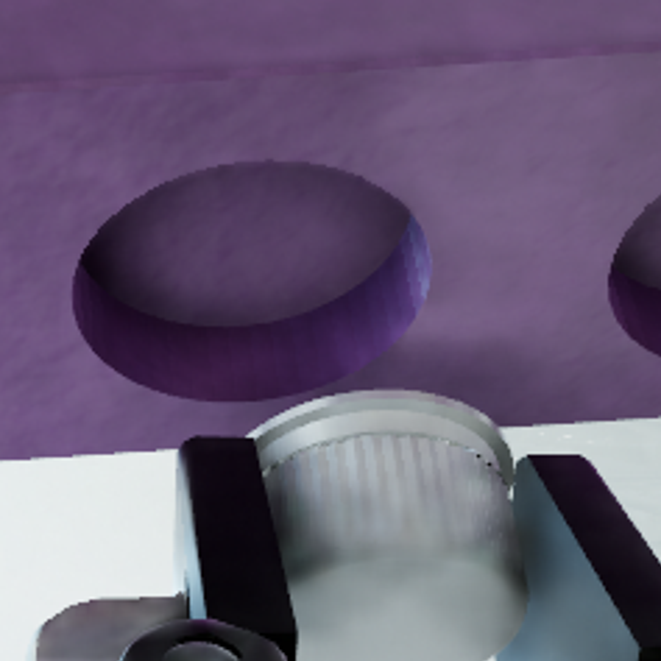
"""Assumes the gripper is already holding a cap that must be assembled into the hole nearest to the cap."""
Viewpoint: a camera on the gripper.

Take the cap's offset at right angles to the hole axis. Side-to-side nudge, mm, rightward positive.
-8 mm

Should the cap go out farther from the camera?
No

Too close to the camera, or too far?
Too far.
